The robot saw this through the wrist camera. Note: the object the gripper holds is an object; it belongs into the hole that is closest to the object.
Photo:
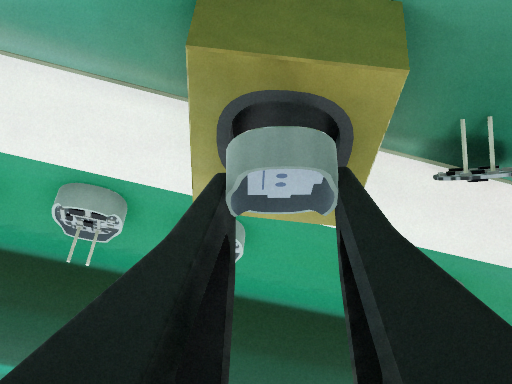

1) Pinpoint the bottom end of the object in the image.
(280, 154)
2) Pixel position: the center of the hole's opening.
(283, 146)
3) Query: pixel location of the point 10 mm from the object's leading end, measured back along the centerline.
(281, 194)
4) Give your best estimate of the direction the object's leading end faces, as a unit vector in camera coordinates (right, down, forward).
[-0.01, -0.93, 0.37]
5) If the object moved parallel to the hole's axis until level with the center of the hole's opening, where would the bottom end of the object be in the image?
(283, 116)
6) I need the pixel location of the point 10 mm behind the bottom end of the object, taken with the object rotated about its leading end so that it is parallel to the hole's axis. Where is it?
(277, 189)
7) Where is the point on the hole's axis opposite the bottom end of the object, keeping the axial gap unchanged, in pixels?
(280, 184)
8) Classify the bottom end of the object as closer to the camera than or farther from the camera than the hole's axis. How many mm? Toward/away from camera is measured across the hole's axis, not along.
closer, 11 mm
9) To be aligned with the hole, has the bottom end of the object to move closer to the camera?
no
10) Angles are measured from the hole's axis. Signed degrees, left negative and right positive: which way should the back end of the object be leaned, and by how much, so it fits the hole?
-6°
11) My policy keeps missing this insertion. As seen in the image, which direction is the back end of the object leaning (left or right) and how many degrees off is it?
Right, 6 degrees
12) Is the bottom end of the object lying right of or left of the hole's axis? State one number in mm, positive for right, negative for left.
-1
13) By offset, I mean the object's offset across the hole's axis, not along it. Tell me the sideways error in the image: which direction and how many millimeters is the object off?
Left, 1 mm
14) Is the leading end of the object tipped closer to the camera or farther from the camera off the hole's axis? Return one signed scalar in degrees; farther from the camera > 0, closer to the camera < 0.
-14
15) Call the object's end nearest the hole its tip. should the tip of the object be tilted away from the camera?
yes
